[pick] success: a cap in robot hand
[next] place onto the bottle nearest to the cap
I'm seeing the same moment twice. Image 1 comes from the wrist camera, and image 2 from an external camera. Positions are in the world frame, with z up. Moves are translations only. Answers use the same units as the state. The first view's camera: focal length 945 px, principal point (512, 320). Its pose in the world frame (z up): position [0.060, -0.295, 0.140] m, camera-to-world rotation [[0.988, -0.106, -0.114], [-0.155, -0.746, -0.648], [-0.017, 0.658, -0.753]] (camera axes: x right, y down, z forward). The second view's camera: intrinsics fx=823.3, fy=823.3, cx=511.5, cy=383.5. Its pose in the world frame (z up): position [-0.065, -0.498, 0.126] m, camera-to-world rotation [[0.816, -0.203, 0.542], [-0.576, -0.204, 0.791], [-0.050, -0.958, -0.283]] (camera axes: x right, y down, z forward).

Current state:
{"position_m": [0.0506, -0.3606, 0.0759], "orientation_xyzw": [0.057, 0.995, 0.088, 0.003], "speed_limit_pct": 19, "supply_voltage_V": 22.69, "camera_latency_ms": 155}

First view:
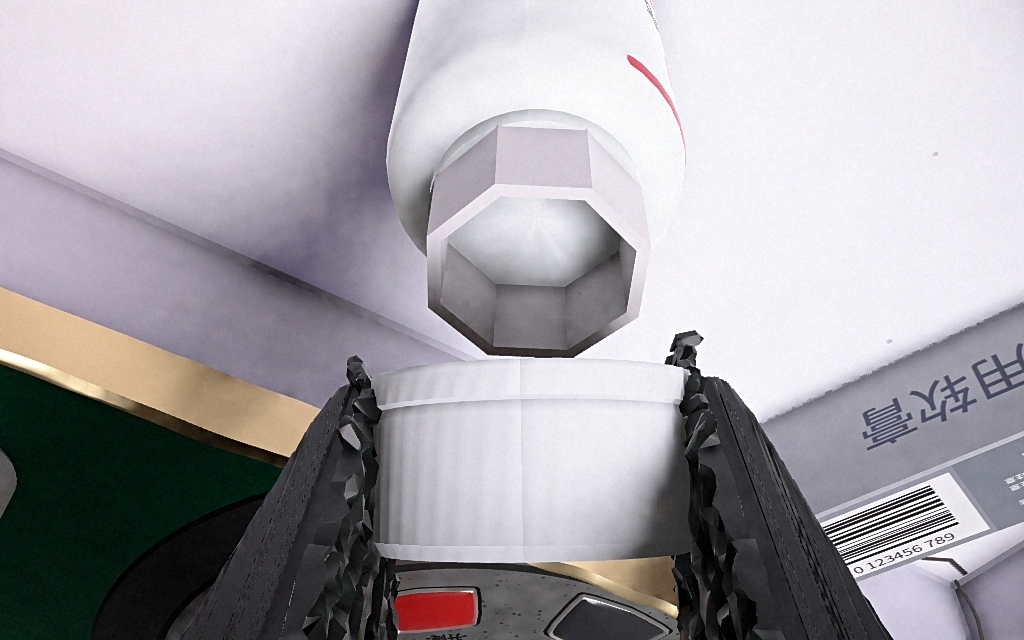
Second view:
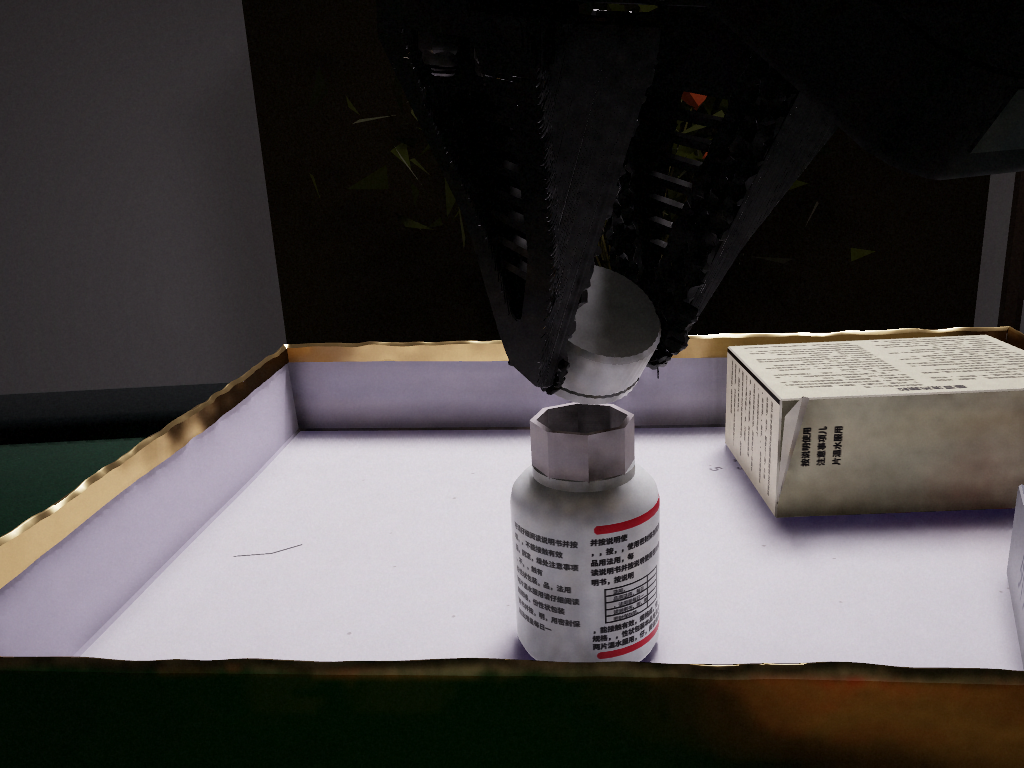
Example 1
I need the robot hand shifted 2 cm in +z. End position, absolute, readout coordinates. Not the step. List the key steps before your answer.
Now at [0.0506, -0.3606, 0.0759]
Move by [0.0000, 0.0000, 0.0200]
x: 0.0506 + 0.0000 = 0.0506
y: -0.3606 + 0.0000 = -0.3606
z: 0.0759 + 0.0200 = 0.0959
Answer: [0.0506, -0.3606, 0.0959]
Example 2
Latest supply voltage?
22.69 V
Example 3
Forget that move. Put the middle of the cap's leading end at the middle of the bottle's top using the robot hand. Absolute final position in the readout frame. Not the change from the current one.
[0.0510, -0.3610, 0.0604]
